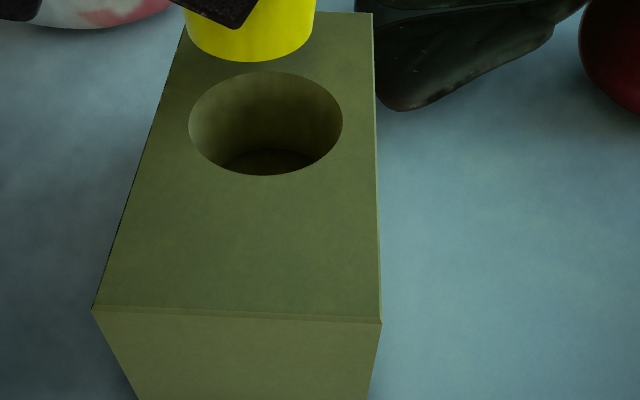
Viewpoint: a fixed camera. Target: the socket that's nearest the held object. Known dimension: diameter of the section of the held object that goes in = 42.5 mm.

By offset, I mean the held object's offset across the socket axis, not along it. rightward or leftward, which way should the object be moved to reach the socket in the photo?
rightward

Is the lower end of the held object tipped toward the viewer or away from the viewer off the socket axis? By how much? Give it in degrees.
0.2° away

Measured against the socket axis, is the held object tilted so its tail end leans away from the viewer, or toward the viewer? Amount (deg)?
0.2° toward

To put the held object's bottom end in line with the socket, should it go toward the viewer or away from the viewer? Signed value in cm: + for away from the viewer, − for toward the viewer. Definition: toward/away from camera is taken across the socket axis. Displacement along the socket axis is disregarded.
-2.69

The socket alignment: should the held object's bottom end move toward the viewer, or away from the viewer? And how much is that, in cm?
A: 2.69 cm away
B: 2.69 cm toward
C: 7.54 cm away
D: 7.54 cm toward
B

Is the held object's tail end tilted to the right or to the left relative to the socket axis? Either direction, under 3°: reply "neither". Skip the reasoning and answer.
neither

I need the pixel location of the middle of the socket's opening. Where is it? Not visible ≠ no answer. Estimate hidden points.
(266,119)

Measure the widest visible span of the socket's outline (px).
154

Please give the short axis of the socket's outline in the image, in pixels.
104

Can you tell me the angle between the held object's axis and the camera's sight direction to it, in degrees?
56.6

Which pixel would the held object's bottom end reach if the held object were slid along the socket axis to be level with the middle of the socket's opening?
(253,61)
